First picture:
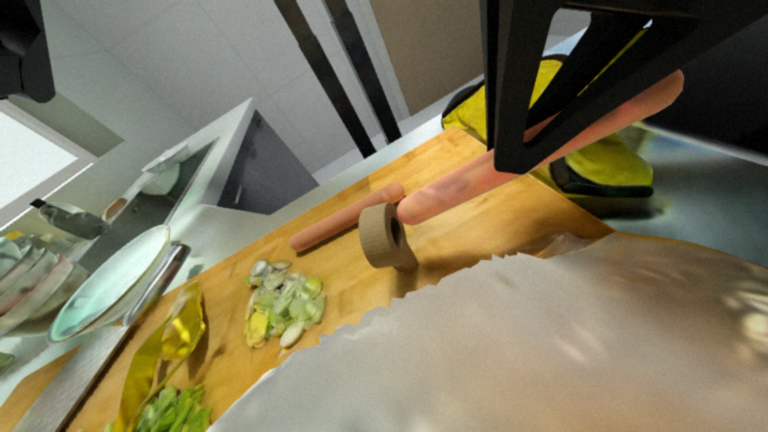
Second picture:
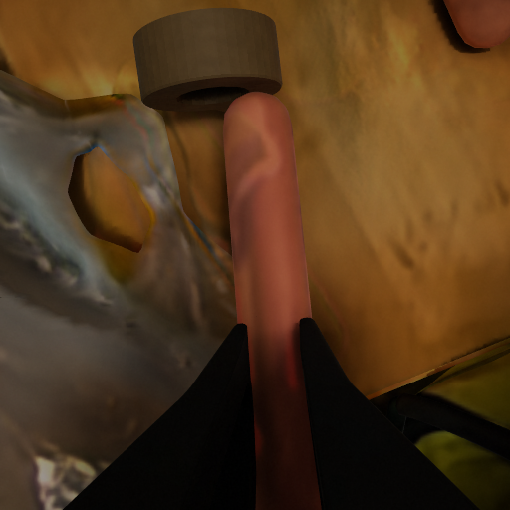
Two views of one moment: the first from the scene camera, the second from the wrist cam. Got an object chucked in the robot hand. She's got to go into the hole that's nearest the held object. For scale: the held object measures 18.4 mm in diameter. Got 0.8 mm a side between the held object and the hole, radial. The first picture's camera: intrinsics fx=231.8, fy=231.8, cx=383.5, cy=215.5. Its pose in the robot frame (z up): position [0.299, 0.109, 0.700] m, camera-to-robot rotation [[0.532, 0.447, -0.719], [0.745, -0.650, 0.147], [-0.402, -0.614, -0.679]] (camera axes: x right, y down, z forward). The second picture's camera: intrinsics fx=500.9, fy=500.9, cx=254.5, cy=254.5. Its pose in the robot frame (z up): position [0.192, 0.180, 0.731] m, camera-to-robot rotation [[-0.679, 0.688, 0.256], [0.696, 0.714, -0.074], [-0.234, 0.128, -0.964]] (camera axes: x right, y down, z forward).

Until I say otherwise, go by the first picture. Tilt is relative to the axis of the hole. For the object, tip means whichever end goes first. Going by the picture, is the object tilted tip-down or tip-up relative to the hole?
tip-down
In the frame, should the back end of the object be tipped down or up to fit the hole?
down
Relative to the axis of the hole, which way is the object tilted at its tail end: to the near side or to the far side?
Near side
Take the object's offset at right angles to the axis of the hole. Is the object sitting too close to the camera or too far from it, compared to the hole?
Too far
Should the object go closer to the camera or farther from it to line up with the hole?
Closer
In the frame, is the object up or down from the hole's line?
It's up from the line in the frame.
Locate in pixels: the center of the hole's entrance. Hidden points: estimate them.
[396, 232]
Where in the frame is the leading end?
[399, 217]
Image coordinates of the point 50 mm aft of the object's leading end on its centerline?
[473, 179]
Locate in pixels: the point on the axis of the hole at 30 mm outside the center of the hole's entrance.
[445, 221]
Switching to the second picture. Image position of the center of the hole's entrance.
[212, 95]
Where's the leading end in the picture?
[254, 94]
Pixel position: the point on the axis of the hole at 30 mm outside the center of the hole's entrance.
[226, 203]
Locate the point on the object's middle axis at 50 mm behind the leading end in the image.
[270, 275]
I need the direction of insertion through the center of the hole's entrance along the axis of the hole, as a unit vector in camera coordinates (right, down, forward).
[-0.12, -0.99, -0.10]
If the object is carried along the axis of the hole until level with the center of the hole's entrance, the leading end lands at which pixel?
[253, 88]
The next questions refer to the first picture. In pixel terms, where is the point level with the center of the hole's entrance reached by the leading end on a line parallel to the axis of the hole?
[396, 217]
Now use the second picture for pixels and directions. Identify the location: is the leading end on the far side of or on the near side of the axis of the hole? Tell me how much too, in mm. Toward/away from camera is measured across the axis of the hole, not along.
Near side, 3.2 mm
